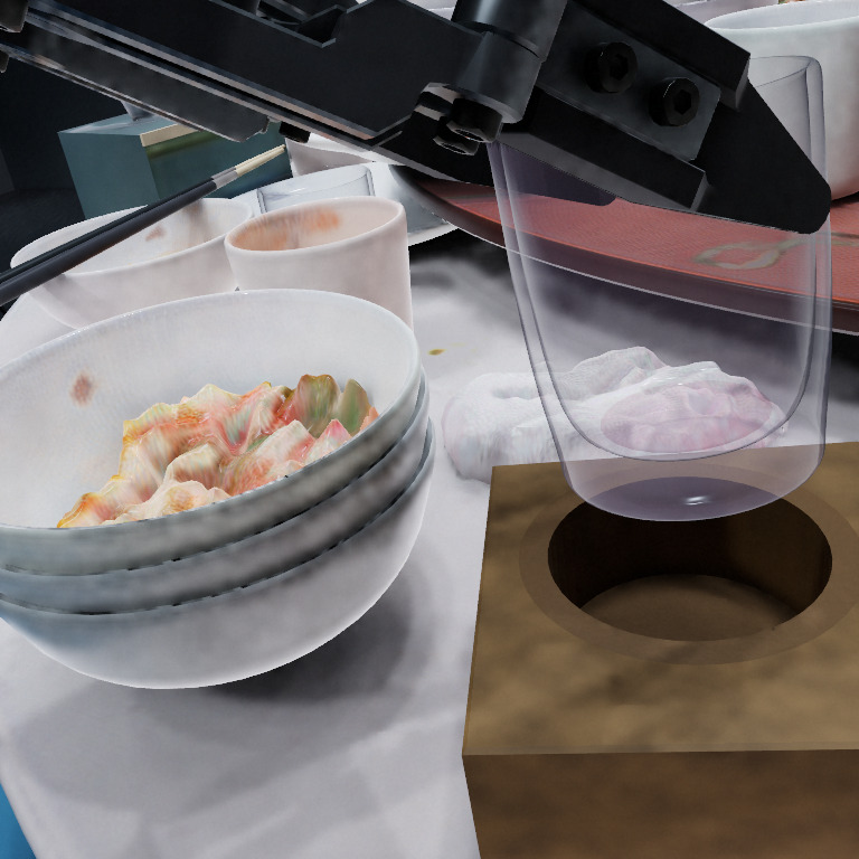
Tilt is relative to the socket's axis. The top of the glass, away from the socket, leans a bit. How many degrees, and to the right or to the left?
5.0° to the left

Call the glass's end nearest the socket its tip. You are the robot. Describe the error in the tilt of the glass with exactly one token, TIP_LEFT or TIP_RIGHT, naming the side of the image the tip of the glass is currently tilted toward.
TIP_RIGHT

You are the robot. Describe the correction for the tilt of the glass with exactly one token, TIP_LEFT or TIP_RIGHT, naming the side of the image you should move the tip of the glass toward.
TIP_LEFT

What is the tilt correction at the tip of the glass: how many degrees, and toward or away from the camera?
3.3° away from the camera

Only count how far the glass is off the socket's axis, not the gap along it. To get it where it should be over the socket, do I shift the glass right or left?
left

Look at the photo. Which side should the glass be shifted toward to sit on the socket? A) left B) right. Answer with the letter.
A

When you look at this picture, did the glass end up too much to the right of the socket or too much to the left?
right

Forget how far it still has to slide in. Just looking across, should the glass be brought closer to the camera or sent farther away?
closer
